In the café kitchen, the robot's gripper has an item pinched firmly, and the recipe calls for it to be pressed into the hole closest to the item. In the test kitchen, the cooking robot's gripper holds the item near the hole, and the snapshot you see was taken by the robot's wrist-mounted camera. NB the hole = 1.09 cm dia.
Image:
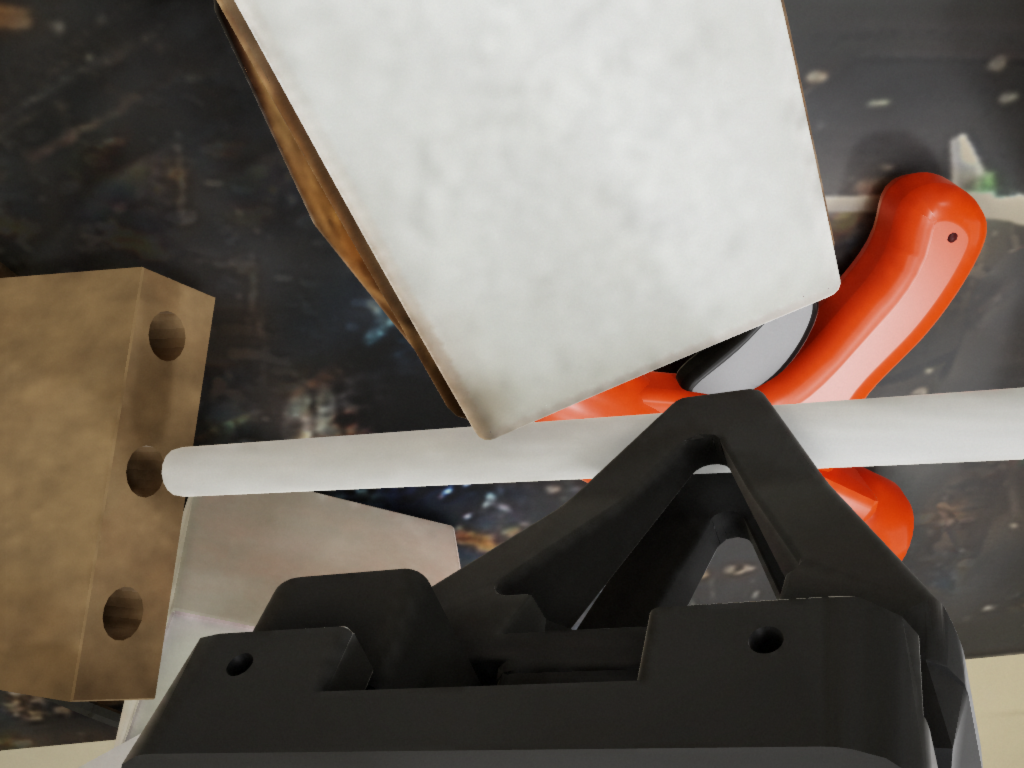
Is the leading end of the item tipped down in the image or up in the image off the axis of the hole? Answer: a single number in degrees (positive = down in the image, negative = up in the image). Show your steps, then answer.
Leading end at [178, 472]
50 mm back along its center line: [378, 460]
If it were straight, that would be at [377, 478]
The difference has a component of 18.2 px up in the image
At about 5.3 px/mm, that's 18.2 / 5.3 = 3.4 mm
Its rear end leans asin(3.4 / 50) = 4° that way, so its leading end points down in the image
Final answer: 4
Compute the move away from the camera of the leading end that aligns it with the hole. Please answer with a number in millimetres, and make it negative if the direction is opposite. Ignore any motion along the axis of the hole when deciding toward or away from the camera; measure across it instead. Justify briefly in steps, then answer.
Leading end at [178, 472], hole at [145, 471]
Gap along the axis ≈ 9.5 mm
Pushed straight in, it lands at [145, 471]
Its miss has a component of 0.6 px towards the camera
Scale that way ≈ 3.5 px/mm
Offset = 0.6 / 3.5 = 0.2 mm
Final answer: 0.2
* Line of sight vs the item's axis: 47°
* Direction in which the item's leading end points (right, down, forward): [-0.89, 0.08, 0.45]
